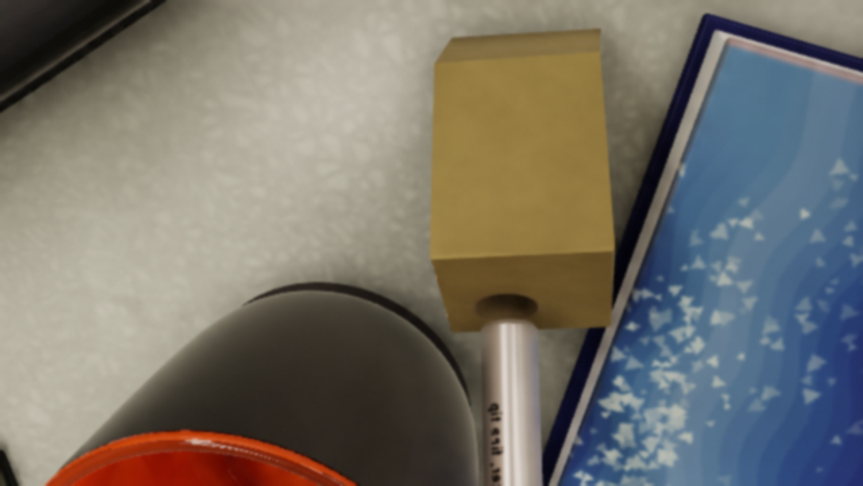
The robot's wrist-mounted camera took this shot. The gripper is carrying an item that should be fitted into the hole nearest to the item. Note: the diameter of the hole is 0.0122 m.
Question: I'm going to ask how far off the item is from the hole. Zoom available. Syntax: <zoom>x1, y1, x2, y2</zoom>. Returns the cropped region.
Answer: <zoom>390, 246, 630, 486</zoom>
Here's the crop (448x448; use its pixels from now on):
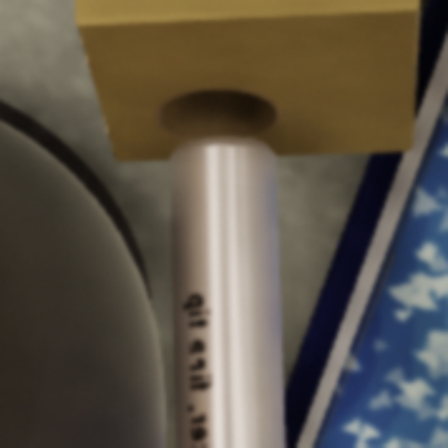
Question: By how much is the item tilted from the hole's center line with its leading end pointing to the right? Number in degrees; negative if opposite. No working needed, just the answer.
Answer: 0
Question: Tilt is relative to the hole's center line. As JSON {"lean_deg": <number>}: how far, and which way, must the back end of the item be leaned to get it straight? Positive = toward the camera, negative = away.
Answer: {"lean_deg": 10}
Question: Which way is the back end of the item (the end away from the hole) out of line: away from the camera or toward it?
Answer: Away from the camera
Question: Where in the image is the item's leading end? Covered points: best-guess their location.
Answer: [222, 147]
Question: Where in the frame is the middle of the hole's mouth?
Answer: [217, 115]
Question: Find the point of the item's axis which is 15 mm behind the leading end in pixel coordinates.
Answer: [226, 292]
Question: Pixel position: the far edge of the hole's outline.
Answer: [218, 140]
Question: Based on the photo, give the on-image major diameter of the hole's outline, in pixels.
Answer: 118
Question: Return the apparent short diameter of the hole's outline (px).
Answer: 51
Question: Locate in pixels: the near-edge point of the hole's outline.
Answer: [217, 89]
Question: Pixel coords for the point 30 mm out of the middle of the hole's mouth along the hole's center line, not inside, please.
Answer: [222, 399]
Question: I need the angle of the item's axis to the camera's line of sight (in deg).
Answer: 76
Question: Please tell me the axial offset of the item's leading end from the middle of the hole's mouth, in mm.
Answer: 3
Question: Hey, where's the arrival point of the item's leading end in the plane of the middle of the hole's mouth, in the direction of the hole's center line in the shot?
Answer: [221, 117]
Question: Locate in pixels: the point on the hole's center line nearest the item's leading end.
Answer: [218, 146]
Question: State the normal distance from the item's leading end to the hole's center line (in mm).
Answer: 1
